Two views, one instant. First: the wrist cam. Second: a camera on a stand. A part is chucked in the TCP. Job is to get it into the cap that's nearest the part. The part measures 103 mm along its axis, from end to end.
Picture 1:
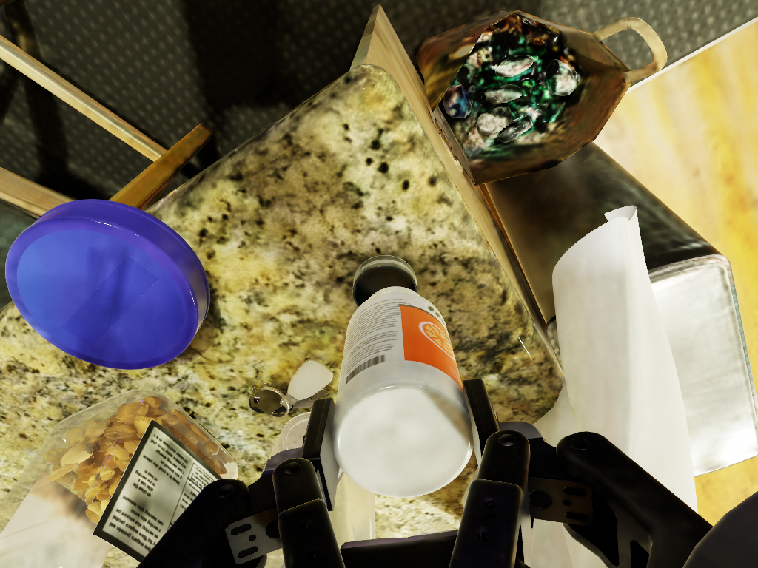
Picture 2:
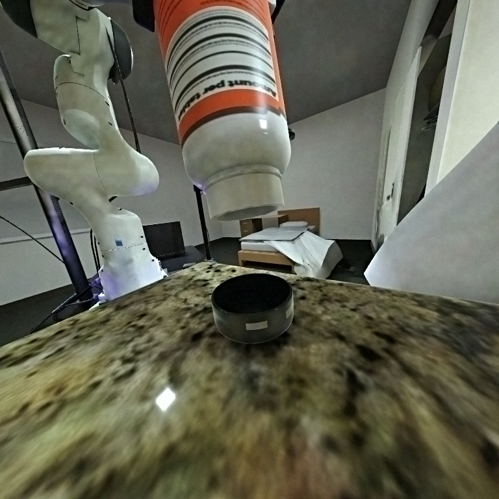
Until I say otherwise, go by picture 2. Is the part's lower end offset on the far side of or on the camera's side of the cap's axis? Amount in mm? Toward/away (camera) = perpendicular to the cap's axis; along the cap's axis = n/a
Far side, 10.2 mm
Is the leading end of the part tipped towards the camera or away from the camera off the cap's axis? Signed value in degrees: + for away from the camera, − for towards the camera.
-11
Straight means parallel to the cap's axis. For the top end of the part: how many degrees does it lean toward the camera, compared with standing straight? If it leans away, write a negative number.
-11°
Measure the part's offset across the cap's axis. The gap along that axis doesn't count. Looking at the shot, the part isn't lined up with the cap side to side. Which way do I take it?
Left
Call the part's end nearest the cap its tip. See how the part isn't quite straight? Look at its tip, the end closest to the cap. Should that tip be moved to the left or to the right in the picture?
Left
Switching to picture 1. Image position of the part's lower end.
(395, 318)
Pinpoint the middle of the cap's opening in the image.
(385, 293)
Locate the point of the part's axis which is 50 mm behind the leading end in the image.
(398, 365)
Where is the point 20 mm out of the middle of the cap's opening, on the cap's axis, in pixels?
(384, 313)
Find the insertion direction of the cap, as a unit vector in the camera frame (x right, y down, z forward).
[0.02, -0.55, 0.84]
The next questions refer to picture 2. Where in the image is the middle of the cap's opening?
(251, 289)
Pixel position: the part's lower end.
(247, 214)
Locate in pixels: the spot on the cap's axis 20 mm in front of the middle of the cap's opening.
(247, 250)
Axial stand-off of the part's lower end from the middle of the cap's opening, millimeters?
36.1 mm
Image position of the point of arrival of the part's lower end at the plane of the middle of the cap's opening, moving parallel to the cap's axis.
(254, 279)
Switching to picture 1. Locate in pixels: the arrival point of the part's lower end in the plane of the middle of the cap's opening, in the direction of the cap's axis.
(394, 281)
